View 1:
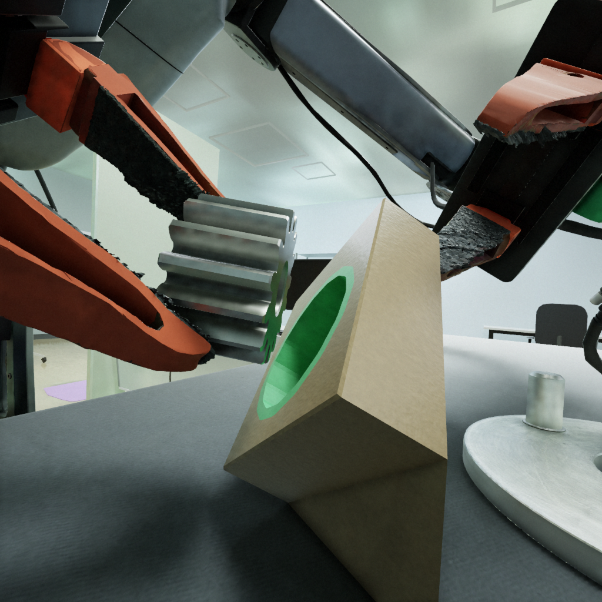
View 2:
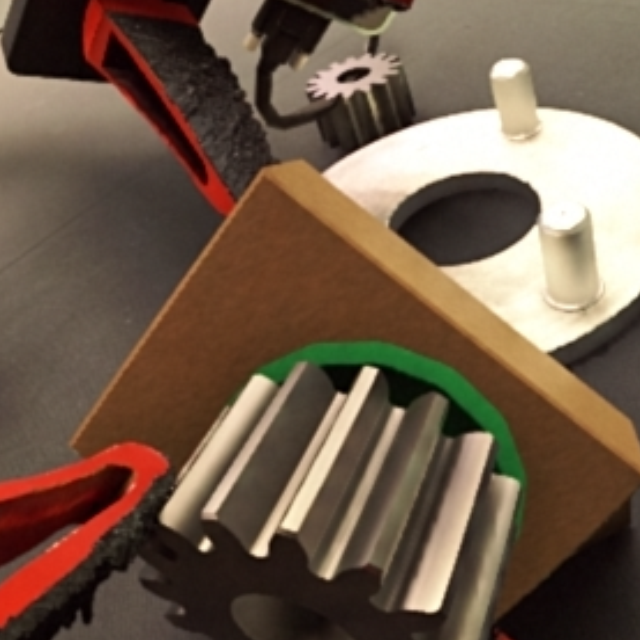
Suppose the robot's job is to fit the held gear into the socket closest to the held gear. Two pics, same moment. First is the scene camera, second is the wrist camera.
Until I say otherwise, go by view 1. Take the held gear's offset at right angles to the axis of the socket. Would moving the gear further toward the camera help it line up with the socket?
No
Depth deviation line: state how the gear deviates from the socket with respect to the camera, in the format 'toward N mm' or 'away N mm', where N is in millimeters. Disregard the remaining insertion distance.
toward 5 mm
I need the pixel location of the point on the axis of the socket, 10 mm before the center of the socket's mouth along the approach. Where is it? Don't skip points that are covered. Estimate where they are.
x=273, y=320
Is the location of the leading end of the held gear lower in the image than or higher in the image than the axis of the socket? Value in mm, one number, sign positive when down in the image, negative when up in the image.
-9
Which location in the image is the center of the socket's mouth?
x=302, y=338
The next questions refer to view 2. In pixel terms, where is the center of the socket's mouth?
x=360, y=494
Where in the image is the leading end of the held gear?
x=366, y=480
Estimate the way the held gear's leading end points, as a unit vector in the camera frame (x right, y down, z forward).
[0.37, -0.45, 0.82]
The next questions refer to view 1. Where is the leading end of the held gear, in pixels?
x=281, y=288
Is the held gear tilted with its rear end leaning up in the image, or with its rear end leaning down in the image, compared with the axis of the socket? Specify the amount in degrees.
20° down
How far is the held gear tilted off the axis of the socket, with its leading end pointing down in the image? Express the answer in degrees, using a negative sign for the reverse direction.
-20
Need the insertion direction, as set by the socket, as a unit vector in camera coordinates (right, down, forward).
[0.84, 0.52, 0.16]
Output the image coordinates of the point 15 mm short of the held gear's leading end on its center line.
x=229, y=278
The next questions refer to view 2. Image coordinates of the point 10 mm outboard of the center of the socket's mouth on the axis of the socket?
x=347, y=526
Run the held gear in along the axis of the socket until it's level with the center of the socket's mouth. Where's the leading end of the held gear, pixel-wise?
x=382, y=441
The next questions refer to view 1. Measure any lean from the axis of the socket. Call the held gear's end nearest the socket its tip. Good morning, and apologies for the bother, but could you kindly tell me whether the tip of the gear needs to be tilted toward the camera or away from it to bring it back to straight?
Away
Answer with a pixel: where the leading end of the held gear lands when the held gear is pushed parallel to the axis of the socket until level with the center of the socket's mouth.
x=321, y=313
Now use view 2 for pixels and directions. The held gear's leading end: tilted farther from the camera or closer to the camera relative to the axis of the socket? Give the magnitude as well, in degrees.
24° closer
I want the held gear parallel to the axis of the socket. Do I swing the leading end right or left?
left
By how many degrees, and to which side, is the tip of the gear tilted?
2° to the right
